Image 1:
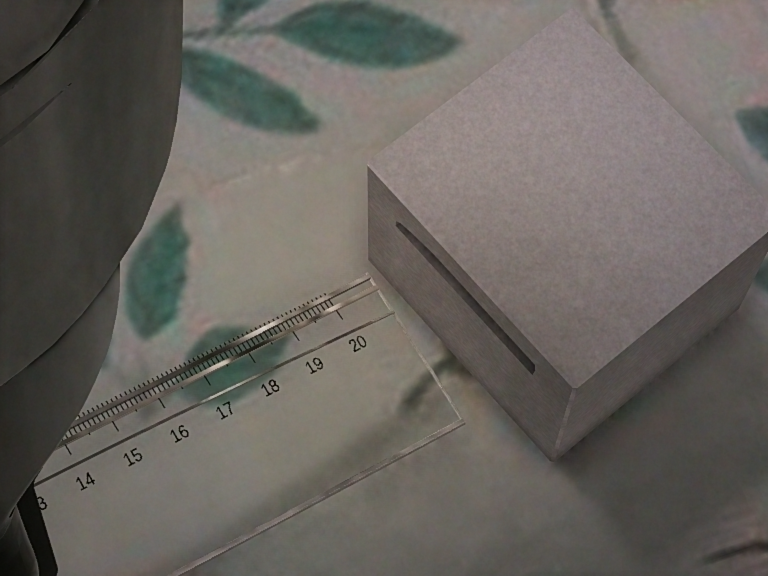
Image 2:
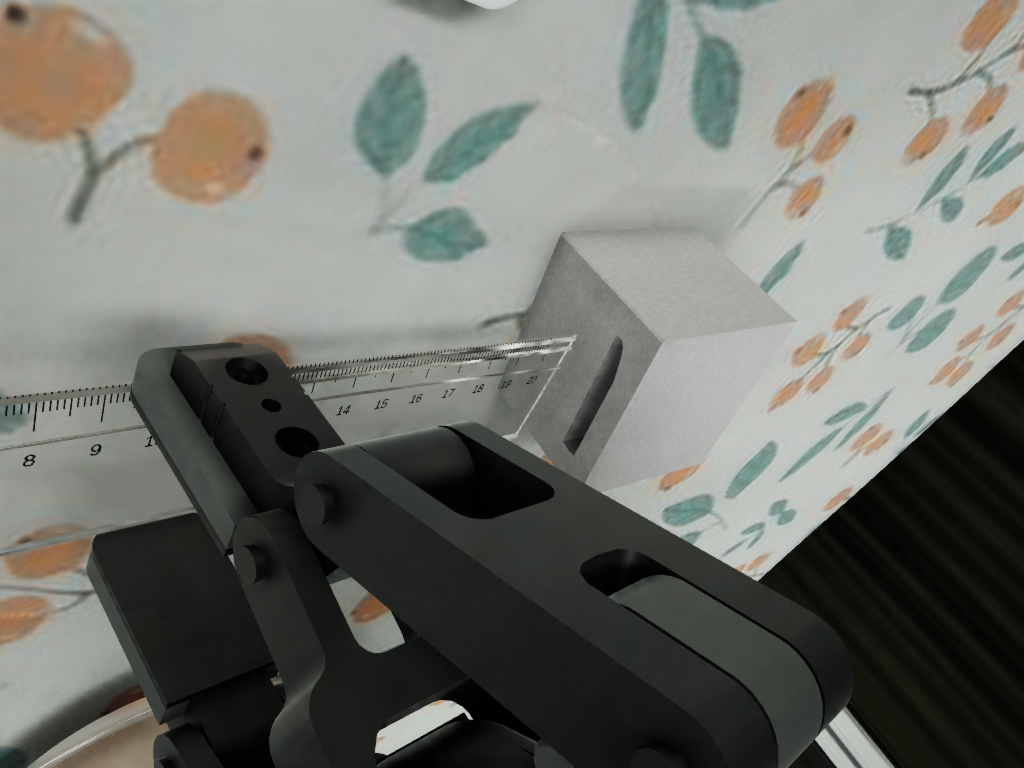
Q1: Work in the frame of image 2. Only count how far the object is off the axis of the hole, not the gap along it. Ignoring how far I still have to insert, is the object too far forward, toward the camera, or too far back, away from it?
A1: It's too far back.
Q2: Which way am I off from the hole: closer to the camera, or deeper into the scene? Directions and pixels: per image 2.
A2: Deeper into the scene.
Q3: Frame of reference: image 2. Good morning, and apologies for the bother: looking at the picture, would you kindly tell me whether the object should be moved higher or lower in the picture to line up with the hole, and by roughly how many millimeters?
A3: Lower, by 5.3 mm
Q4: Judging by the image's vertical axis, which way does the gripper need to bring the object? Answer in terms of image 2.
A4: Down
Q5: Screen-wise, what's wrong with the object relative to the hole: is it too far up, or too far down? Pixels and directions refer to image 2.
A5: It's too far up on the screen.
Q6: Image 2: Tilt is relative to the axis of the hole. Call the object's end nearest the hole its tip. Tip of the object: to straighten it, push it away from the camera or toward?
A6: Toward
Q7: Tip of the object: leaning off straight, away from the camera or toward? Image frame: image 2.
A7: Away
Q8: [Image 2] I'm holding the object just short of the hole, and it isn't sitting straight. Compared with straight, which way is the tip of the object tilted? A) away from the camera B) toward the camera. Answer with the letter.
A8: A
